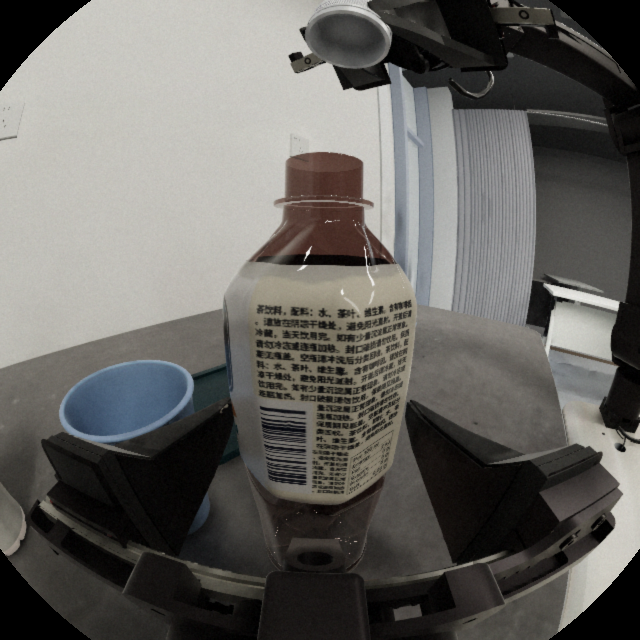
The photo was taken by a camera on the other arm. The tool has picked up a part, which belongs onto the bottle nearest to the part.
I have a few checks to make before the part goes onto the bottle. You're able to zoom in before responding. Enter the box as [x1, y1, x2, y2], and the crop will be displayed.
[220, 0, 470, 250]
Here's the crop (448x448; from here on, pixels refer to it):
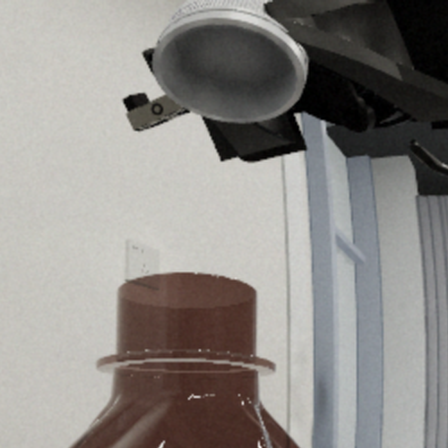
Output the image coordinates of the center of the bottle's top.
(187, 292)
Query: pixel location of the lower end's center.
(227, 74)
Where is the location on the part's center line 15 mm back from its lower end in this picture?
(238, 40)
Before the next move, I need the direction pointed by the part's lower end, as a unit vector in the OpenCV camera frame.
[-0.20, 0.97, 0.11]
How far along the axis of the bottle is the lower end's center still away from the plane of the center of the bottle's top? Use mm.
50.2 mm
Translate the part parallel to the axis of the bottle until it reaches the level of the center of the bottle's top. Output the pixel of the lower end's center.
(228, 289)
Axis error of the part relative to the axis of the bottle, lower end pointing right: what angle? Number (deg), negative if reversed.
-10
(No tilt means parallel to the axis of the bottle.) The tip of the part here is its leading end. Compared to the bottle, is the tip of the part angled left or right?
Left.
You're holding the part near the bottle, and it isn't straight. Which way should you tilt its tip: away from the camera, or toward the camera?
away
